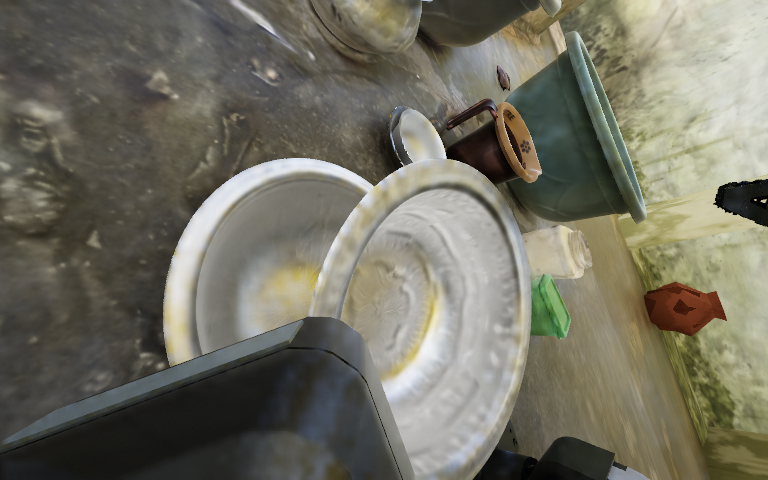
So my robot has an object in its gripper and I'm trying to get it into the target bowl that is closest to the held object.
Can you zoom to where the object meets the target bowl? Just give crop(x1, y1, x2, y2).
crop(30, 10, 500, 480)
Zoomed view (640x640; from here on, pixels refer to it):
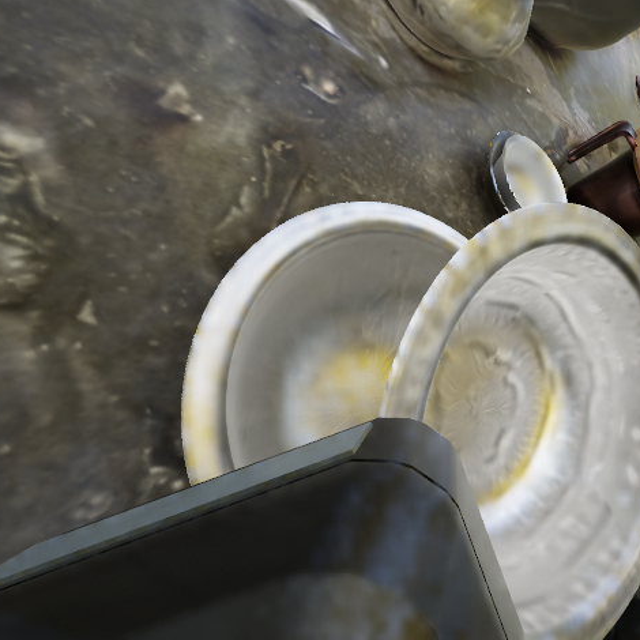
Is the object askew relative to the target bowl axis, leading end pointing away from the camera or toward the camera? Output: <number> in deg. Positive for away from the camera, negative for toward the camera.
5
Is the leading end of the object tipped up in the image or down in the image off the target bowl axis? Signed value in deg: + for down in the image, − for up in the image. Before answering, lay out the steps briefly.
Leading end at (478, 406)
50 mm back along its center line: (556, 424)
If it were straight, that would be at (559, 395)
The difference has a component of 28.2 px down in the image
At about 2.44 px/mm, that's 28.2 / 2.44 = 11.6 mm
Its back end leans asin(11.6 / 50) = 13° that way, so its leading end points up in the image
Answer: -13
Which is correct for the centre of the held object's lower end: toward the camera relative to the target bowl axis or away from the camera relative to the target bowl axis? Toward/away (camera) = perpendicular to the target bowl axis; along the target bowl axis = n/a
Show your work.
Leading end at (478, 406), target bowl at (428, 388)
Gap along the axis ≈ 32.9 mm
Pushed straight in, it lands at (438, 411)
Its miss has a component of 7.1 px away from the camera
Scale that way ≈ 1.41 px/mm
Offset = 7.1 / 1.41 = 5.0 mm
Answer: Away
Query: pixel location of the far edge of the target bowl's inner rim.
(536, 373)
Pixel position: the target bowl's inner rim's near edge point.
(220, 417)
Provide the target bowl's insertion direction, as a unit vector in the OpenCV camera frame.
[-0.69, 0.25, 0.68]
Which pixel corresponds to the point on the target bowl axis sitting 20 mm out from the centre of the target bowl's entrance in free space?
(451, 383)
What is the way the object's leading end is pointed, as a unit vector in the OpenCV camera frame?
[-0.65, 0.02, 0.76]
